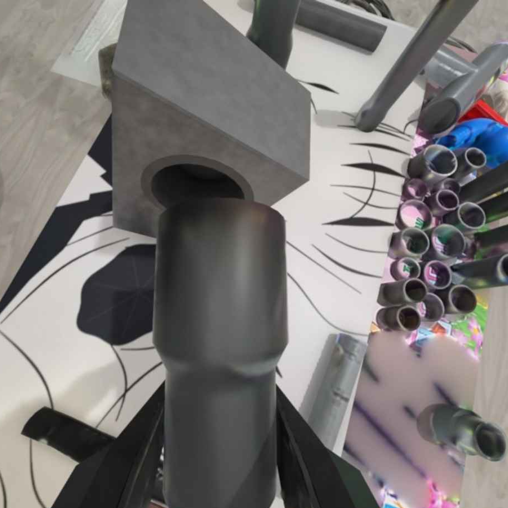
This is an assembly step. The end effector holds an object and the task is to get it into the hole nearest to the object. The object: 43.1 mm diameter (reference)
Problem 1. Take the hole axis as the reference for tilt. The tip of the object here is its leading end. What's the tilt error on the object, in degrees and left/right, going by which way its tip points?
5° left
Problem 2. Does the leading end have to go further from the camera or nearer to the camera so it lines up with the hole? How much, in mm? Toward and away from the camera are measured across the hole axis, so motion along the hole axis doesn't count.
further, 28.9 mm
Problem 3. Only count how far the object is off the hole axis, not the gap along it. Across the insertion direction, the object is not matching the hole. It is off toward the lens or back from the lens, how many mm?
Toward the lens, 28.9 mm.
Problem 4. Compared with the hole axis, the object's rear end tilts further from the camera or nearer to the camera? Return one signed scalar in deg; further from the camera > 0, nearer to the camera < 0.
3
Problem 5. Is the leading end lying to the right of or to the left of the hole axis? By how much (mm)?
right, 10.8 mm
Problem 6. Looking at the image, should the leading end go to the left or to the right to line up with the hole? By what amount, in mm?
left, 10.8 mm
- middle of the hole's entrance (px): (198, 198)
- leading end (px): (221, 230)
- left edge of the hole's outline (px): (151, 191)
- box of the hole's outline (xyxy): [150, 163, 244, 221]
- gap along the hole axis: 28.7 mm
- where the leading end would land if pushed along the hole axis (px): (228, 159)
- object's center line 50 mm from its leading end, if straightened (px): (206, 381)
